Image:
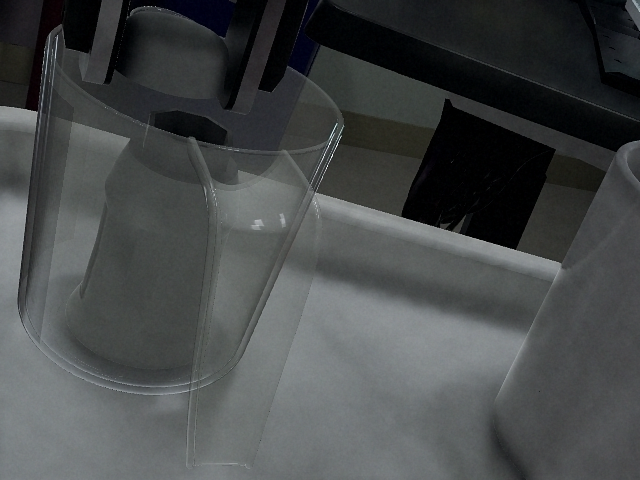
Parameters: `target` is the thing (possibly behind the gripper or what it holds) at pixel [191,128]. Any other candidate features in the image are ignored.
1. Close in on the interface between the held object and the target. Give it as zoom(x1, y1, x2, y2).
zoom(10, 0, 290, 280)
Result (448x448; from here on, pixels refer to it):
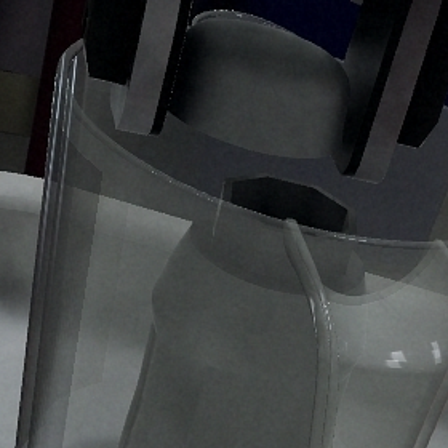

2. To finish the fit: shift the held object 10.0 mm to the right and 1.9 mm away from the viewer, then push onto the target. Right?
Yes. It's already straight, so go ahead.

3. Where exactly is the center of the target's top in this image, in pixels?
[290, 206]

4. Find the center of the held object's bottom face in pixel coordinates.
[251, 117]

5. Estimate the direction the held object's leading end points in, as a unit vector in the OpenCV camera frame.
[-0.32, 0.85, 0.43]

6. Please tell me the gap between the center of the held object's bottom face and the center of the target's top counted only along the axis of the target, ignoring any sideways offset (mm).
14.4

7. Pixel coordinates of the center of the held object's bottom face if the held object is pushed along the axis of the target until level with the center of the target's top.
[232, 194]
